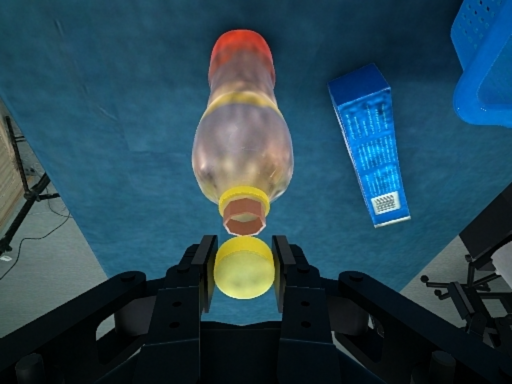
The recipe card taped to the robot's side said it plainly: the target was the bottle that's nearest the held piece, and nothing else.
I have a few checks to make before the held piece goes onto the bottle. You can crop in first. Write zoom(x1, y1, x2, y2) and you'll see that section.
zoom(180, 200, 300, 320)
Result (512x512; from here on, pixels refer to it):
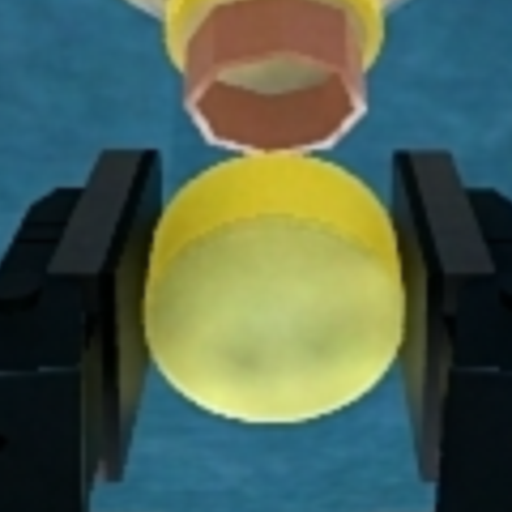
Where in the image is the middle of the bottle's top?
[275, 107]
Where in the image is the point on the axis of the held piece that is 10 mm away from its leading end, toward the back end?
[274, 305]
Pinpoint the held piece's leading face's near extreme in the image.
[272, 147]
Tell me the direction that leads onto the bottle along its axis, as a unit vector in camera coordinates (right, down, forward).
[-0.04, -0.74, 0.68]
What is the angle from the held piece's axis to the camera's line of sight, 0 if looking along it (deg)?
36.6 degrees
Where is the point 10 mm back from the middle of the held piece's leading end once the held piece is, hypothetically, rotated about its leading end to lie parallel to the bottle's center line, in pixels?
[275, 328]
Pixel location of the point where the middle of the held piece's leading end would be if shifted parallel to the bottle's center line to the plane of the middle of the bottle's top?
[272, 108]
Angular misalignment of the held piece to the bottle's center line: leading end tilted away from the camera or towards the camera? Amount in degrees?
Away, 23.5 degrees
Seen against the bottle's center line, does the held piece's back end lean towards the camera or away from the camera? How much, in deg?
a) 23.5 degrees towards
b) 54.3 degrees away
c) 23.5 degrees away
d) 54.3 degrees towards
a
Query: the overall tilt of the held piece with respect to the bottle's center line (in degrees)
23.5 degrees
